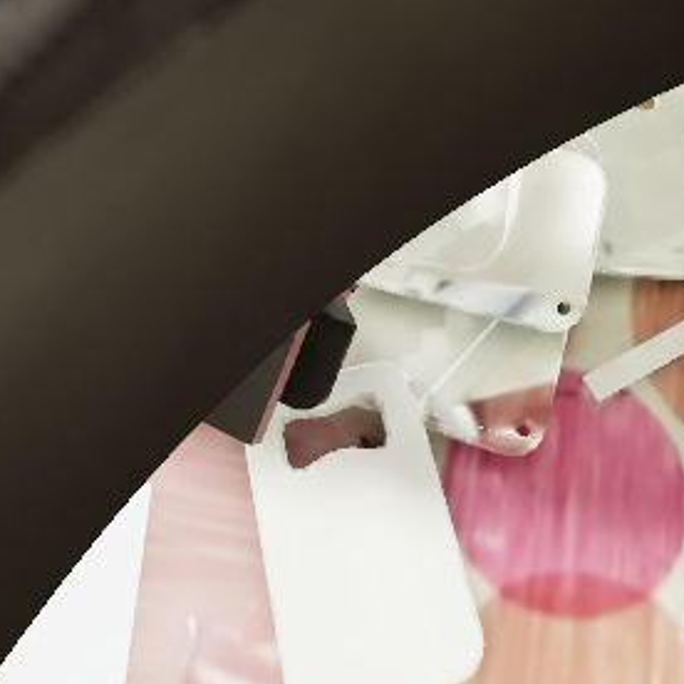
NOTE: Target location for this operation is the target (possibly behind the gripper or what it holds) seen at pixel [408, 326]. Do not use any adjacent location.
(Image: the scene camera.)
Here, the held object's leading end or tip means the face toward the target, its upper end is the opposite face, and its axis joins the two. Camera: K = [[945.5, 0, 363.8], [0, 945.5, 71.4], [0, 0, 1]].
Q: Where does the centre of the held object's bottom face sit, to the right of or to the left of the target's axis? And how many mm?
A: right, 10.1 mm

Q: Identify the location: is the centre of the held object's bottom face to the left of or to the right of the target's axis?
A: right

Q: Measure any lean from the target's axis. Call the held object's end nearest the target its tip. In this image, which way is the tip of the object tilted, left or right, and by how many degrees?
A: Right, 10 degrees

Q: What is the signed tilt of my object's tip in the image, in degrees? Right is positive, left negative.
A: 10°

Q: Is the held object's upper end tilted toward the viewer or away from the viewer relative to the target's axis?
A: toward

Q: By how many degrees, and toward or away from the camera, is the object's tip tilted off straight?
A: 26 degrees, away from the camera.

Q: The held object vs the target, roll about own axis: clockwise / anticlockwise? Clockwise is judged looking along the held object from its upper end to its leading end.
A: anticlockwise

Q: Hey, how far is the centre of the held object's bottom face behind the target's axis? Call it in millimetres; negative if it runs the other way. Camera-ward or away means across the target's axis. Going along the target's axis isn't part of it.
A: 27.9

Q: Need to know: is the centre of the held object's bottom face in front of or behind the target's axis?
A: behind
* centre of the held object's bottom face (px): (447, 215)
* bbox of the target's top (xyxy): [246, 224, 569, 448]
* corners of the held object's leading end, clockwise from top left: (330, 105), (613, 162), (579, 340), (290, 266)
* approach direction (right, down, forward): [0.04, 0.64, 0.77]
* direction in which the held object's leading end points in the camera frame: [0.23, 0.24, 0.94]
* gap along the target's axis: 13.5 mm
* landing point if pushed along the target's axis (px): (446, 239)
